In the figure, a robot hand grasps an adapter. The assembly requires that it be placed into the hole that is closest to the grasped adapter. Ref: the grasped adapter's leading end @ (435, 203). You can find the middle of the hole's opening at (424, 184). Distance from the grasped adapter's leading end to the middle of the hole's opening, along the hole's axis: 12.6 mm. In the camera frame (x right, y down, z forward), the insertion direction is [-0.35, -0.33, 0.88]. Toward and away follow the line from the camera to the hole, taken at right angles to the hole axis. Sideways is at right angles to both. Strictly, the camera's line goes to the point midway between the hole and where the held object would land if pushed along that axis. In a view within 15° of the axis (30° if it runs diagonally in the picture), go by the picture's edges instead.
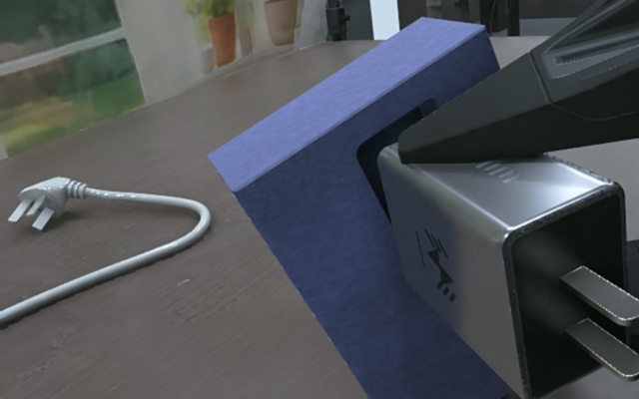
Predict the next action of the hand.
Turn the adapter 12° counterclockwise, as seen from its rear end. Move the adapter 3.0 mm toward the top of the picture and 2.6 mm to the far side. Then guide it straight in.
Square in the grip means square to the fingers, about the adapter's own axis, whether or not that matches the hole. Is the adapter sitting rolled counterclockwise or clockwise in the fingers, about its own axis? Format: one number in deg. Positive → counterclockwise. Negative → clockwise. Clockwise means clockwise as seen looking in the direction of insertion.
-5
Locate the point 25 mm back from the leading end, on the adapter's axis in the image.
(491, 242)
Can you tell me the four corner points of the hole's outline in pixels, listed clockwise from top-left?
(351, 149), (437, 92), (488, 214), (413, 267)
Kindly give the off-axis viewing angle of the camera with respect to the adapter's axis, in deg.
38
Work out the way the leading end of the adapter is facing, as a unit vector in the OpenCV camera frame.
[-0.34, -0.35, 0.87]
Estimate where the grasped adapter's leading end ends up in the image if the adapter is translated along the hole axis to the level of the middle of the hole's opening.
(412, 189)
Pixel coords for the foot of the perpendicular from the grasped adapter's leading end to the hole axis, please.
(448, 198)
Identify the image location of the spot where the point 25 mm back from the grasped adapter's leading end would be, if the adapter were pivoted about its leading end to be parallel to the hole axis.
(492, 240)
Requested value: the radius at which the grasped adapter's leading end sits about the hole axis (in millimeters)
3.9
